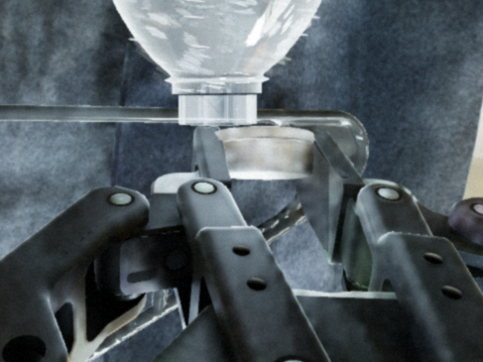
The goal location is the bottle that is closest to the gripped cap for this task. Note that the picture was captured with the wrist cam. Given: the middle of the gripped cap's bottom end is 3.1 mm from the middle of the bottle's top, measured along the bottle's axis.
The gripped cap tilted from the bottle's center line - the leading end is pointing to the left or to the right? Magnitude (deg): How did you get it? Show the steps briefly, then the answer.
Leading end at (262, 134)
10 mm back along its center line: (262, 169)
If it were straight, that would be at (262, 169)
The difference has a component of 0.1 px to the left
At about 3.57 px/mm, that's 0.1 / 3.57 = 0.0 mm
Its tail end leans asin(0.0 / 10) = 0° that way
=> 0 deg
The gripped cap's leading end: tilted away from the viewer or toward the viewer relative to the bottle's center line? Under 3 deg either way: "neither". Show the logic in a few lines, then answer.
Leading end at (262, 134)
10 mm back along its center line: (262, 169)
If it were straight, that would be at (262, 169)
The difference has a component of 1.1 px toward the viewer
At about 0.48 px/mm, that's 1.1 / 0.48 = 2.3 mm
Its tail end leans asin(2.3 / 10) = 13° that way, so its leading end points away from the viewer
=> Away
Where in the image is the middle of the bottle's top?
(216, 123)
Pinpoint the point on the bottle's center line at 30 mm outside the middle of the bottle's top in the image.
(216, 225)
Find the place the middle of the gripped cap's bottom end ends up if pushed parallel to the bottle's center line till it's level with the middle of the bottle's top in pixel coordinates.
(262, 123)
